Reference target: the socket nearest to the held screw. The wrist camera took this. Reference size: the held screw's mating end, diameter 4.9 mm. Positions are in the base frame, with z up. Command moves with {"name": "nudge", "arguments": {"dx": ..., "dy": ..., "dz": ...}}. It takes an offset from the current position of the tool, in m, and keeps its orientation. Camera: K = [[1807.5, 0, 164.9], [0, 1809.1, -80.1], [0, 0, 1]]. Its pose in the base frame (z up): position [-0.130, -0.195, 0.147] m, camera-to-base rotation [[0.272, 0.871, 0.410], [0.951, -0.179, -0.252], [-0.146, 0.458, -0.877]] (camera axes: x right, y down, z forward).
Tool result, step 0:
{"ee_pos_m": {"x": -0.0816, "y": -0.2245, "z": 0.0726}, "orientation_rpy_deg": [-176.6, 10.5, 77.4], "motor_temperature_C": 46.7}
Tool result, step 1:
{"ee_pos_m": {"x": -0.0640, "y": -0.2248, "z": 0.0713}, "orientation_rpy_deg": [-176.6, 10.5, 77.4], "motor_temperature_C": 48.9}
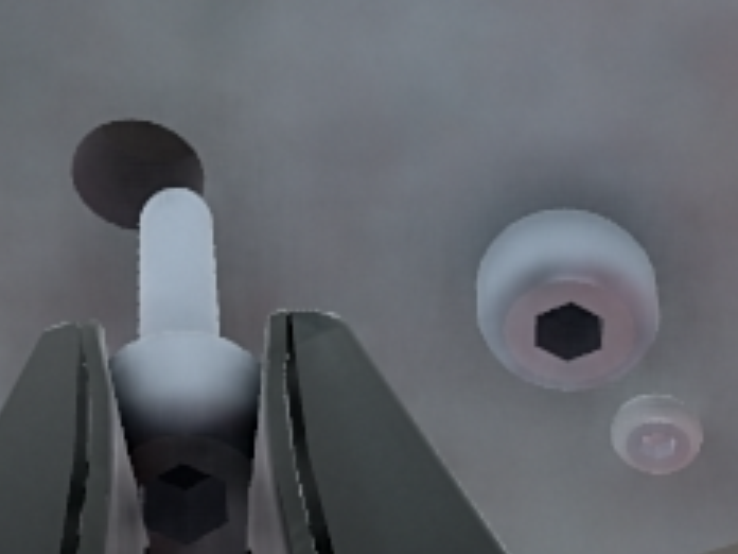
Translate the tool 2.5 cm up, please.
{"name": "nudge", "arguments": {"dx": 0.0000, "dy": 0.0000, "dz": 0.0250}}
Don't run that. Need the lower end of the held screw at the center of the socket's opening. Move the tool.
{"name": "nudge", "arguments": {"dx": 0.0019, "dy": -0.0047, "dz": -0.0085}}
